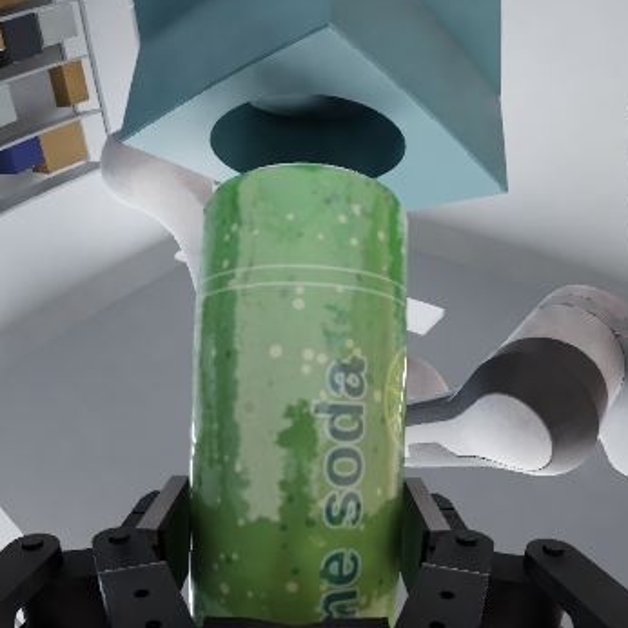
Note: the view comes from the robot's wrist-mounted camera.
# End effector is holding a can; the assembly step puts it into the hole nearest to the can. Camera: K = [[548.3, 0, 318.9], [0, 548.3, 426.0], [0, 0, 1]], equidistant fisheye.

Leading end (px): [305, 199]
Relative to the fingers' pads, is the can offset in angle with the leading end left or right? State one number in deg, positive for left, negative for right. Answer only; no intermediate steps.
-1
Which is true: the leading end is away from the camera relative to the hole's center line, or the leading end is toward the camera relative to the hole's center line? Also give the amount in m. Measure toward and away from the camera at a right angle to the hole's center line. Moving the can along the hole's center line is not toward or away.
Toward, 0.0115 m
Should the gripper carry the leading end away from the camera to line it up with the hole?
Yes
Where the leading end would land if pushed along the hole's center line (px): [309, 129]
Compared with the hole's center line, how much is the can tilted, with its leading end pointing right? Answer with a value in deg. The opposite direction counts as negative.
-1
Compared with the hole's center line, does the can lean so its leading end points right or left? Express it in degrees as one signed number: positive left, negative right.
1
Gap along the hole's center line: 0.0234 m
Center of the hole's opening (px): [307, 147]
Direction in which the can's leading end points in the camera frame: [0.03, -1.00, 0.00]
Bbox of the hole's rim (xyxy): [210, 93, 405, 187]
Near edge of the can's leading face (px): [308, 158]
